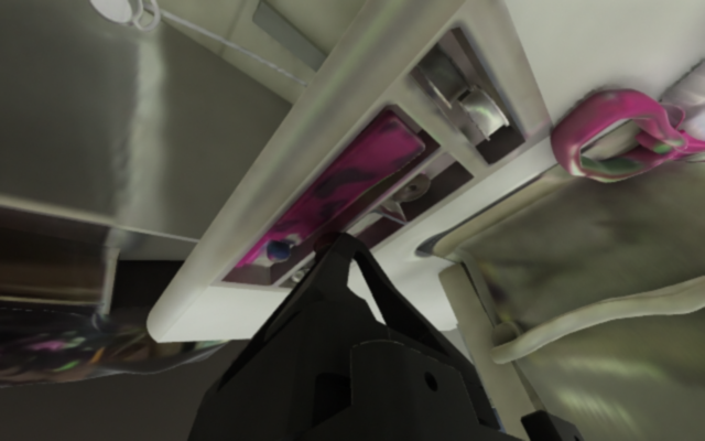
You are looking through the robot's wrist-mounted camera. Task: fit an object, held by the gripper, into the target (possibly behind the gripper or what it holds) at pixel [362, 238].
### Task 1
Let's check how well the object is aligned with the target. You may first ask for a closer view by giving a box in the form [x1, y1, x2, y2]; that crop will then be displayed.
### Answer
[200, 130, 420, 350]
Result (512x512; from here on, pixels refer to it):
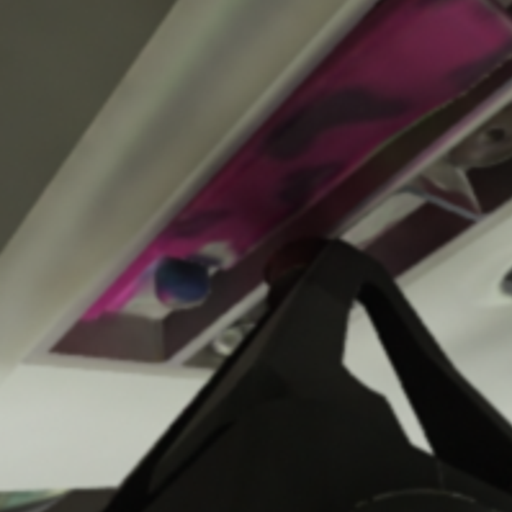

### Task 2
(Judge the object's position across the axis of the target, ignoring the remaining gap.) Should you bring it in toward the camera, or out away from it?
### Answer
Out away from it

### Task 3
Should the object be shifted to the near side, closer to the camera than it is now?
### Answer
No

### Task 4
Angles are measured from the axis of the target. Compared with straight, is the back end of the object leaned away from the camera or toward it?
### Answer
Toward the camera

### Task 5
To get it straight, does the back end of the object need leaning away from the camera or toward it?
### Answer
Away from the camera
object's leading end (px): [306, 267]
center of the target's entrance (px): [378, 253]
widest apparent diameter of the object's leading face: 87 px
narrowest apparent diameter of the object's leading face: 58 px
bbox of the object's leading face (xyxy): [263, 236, 349, 296]
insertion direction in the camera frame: [-0.21, -0.80, 0.56]
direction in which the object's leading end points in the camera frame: [-0.21, -0.66, 0.72]
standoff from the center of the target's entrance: 4 mm
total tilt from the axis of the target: 12°
